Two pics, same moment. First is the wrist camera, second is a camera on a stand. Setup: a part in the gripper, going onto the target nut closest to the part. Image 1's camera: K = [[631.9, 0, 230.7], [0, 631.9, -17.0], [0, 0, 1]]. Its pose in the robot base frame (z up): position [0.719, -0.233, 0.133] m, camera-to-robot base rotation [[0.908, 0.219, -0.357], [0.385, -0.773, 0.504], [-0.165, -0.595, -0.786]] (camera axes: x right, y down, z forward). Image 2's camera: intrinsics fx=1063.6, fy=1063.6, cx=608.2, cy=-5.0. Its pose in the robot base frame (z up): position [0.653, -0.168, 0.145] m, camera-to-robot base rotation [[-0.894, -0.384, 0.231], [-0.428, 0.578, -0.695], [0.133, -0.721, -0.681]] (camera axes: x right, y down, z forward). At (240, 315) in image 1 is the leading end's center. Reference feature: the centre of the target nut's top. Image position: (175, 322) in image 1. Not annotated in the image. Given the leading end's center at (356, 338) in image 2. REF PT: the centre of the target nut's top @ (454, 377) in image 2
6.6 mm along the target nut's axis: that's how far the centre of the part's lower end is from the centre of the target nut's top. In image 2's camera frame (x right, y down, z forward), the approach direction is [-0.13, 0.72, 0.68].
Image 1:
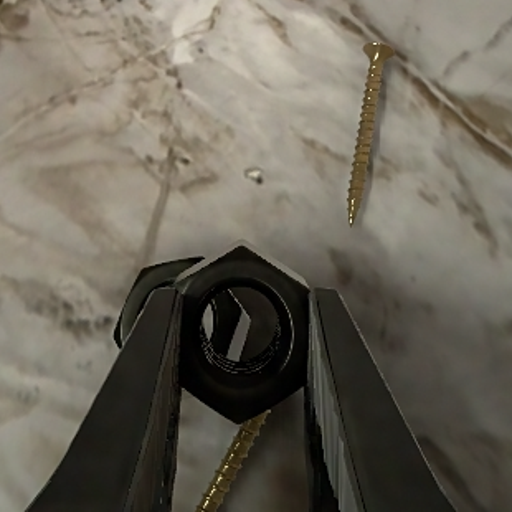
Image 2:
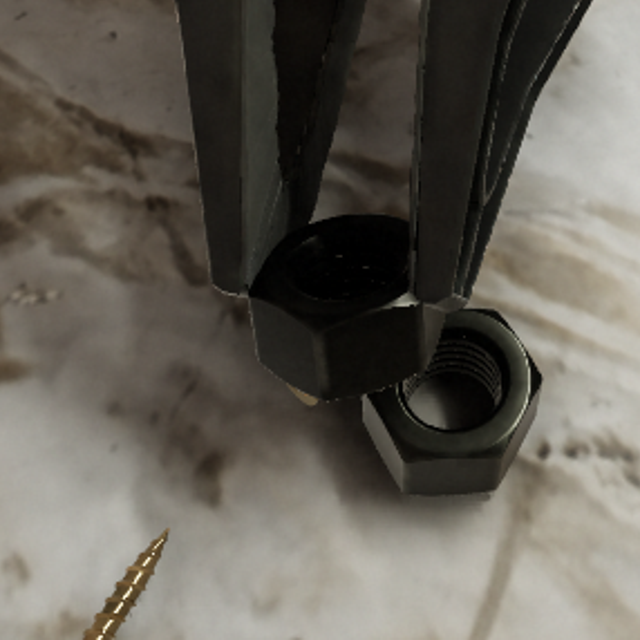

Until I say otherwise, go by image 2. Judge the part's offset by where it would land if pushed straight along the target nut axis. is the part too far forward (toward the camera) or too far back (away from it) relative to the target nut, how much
too far back, 2.5 mm
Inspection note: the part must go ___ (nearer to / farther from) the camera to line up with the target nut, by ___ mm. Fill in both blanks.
Nearer to, 2.5 mm
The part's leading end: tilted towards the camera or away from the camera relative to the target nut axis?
towards
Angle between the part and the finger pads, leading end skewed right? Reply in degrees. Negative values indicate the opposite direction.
-0.1
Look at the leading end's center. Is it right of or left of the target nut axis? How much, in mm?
12.3 mm left
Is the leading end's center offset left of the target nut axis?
yes
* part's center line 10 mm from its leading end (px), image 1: (240, 330)
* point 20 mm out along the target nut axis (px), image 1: (144, 299)
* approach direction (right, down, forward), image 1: [0.17, 0.60, 0.79]
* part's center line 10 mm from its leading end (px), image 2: (349, 273)
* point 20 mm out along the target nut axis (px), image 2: (460, 296)
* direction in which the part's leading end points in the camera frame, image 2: [0.00, 0.93, 0.38]
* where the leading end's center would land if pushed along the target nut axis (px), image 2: (358, 364)
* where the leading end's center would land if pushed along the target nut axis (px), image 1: (246, 322)
